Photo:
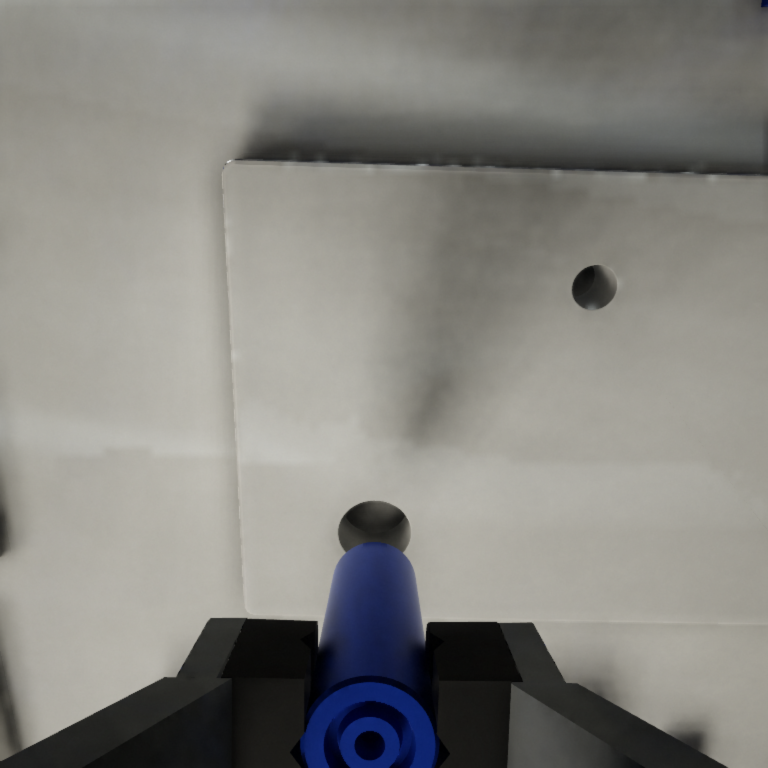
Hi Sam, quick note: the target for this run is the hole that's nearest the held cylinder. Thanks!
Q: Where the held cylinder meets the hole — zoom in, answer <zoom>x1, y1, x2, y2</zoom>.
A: <zoom>190, 298, 660, 768</zoom>
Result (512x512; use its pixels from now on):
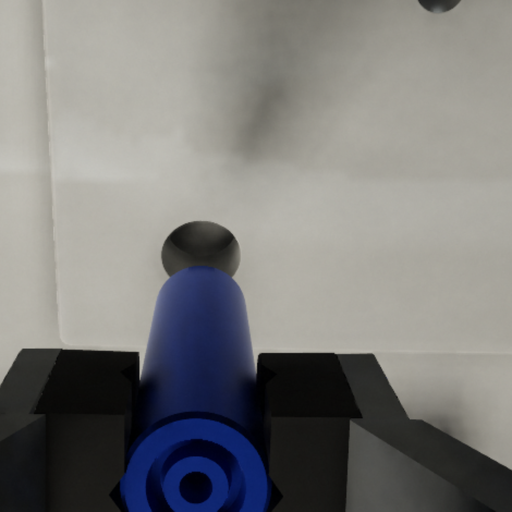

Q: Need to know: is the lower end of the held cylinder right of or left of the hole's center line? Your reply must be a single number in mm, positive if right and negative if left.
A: 0.0

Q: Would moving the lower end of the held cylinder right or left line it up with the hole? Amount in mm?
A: 0.0 mm

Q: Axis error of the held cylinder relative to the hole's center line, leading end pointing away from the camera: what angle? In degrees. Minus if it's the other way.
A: 14.9

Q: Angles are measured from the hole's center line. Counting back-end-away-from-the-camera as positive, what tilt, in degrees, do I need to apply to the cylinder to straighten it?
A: 14.9 degrees

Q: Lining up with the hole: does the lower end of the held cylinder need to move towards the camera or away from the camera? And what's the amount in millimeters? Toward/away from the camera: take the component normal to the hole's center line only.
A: 4.5 mm away

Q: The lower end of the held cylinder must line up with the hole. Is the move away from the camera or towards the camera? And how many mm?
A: 4.5 mm away

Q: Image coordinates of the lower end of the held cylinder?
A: (200, 309)

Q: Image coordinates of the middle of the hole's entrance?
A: (201, 256)

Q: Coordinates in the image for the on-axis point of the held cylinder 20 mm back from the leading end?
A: (199, 360)

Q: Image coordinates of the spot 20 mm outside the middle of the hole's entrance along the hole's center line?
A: (200, 315)

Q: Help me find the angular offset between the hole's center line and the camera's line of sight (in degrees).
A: 32.0

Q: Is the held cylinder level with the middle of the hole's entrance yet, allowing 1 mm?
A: no

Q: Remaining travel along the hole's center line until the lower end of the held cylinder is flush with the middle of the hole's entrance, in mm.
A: 24.4 mm

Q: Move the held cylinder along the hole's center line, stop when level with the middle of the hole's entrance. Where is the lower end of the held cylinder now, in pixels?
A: (201, 237)

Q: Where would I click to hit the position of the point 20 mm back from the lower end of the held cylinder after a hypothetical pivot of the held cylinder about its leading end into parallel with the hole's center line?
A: (199, 392)

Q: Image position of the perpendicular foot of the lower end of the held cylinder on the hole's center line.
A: (200, 330)
